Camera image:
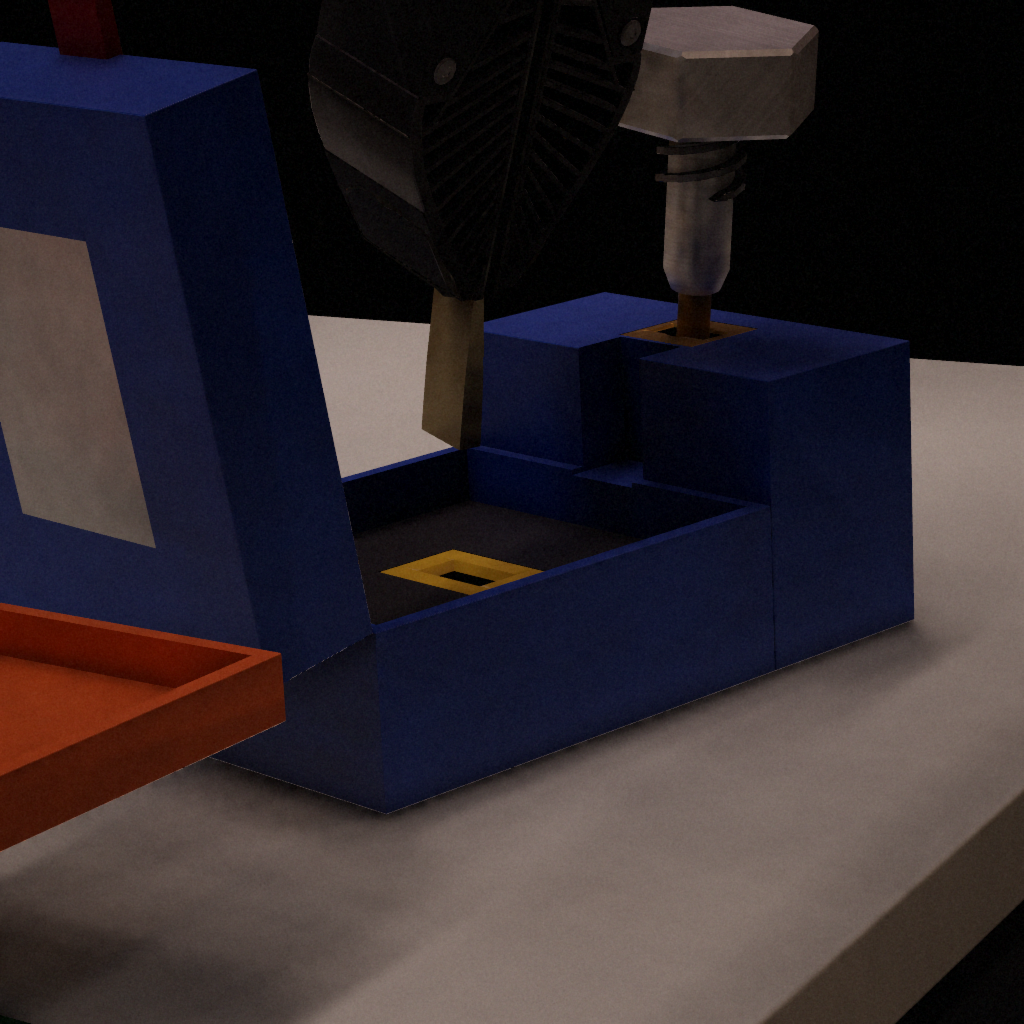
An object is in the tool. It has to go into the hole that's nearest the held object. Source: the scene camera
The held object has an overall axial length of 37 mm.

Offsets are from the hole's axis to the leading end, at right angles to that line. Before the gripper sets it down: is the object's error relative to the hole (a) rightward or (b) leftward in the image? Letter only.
b
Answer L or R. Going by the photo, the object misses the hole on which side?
L
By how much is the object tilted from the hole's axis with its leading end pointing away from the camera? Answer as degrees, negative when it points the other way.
7
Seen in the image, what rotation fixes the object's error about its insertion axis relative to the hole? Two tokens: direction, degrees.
anticlockwise 8
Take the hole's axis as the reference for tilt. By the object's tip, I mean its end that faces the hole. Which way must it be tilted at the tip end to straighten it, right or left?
right
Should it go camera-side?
No.
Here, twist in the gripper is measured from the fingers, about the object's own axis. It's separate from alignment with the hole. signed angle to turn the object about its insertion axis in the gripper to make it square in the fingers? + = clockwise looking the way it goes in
-9°
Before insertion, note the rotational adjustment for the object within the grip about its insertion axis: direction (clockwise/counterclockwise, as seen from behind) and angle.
Counterclockwise, 9°
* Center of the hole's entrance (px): [466, 572]
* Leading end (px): [450, 437]
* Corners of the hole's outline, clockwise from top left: [421, 570], [454, 560], [512, 574], [479, 585]
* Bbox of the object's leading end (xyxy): [421, 425, 480, 450]
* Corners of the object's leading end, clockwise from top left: [421, 429], [442, 425], [480, 446], [459, 450]
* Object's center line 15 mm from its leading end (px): [455, 355]
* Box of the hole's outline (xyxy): [421, 560, 512, 585]
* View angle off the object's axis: 69°
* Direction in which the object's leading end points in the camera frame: [-0.06, 0.92, 0.38]
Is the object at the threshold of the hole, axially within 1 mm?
No
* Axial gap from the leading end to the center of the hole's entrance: 24.5 mm
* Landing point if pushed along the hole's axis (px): [458, 575]
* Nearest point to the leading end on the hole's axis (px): [459, 435]
